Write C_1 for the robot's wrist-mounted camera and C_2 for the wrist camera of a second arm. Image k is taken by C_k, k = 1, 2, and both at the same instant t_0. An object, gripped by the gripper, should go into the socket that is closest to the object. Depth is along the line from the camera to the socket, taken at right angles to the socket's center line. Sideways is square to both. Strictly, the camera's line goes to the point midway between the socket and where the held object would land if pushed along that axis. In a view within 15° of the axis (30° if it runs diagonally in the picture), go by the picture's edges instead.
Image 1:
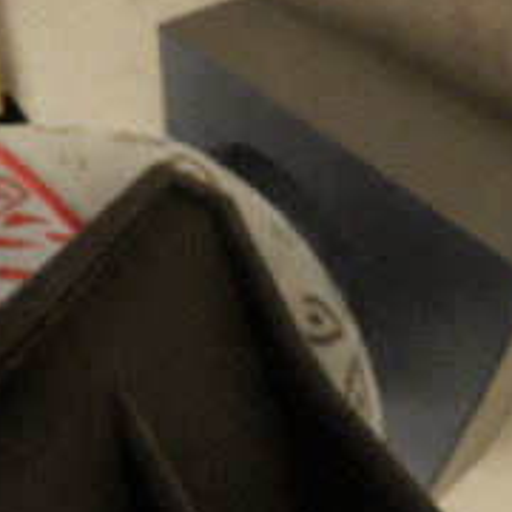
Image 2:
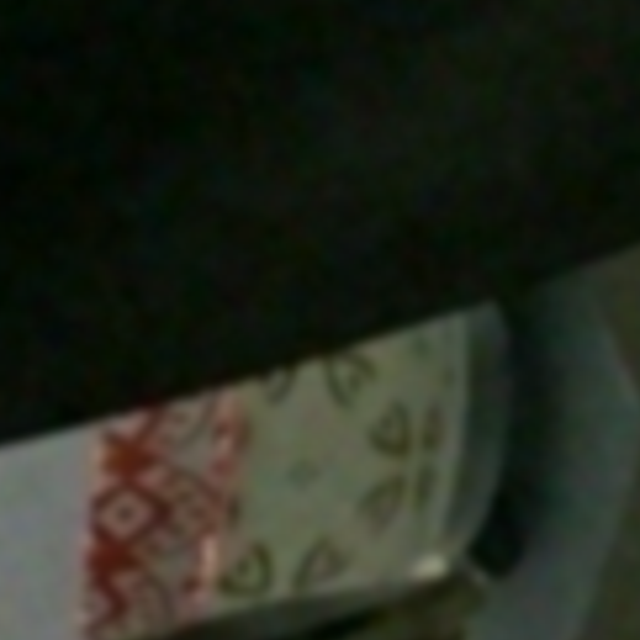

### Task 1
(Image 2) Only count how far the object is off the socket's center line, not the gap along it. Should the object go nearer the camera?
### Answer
No
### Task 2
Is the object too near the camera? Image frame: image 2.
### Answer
Yes
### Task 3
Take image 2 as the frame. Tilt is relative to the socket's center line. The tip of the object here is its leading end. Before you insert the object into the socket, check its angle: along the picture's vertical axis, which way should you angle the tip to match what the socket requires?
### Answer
Up
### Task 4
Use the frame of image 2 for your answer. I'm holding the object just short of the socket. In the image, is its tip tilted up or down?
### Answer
Down
